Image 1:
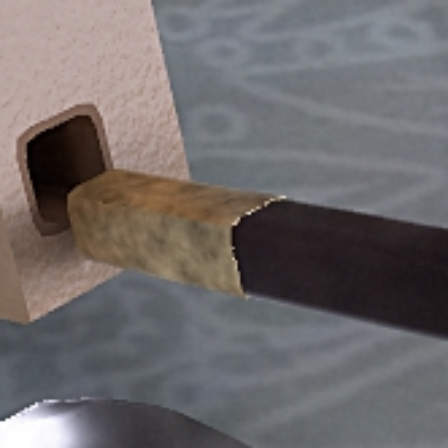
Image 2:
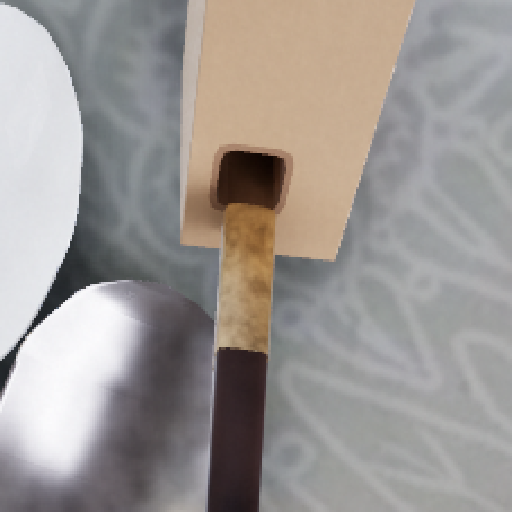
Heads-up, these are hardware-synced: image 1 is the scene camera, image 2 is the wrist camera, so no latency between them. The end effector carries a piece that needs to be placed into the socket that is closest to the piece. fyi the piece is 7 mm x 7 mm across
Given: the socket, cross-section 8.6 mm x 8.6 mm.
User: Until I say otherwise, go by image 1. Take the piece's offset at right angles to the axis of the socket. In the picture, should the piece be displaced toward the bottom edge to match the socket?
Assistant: No
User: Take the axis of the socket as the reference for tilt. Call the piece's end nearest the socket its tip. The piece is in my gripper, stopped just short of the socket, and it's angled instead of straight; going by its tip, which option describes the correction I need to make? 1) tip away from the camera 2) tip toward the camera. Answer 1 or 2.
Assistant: 2
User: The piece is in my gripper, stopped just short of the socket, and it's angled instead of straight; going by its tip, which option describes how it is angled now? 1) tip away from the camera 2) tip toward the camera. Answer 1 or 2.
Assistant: 1
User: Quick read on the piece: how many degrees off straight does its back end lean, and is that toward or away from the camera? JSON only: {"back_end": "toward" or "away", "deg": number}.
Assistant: {"back_end": "toward", "deg": 2}
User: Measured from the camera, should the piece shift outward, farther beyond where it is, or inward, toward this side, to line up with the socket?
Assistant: Inward
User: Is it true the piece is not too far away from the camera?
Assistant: No
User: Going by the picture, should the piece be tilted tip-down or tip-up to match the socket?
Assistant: tip-down
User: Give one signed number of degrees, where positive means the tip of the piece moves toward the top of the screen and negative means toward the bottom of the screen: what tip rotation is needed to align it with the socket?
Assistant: -2
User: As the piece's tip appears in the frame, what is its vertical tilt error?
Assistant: Tip tilted up
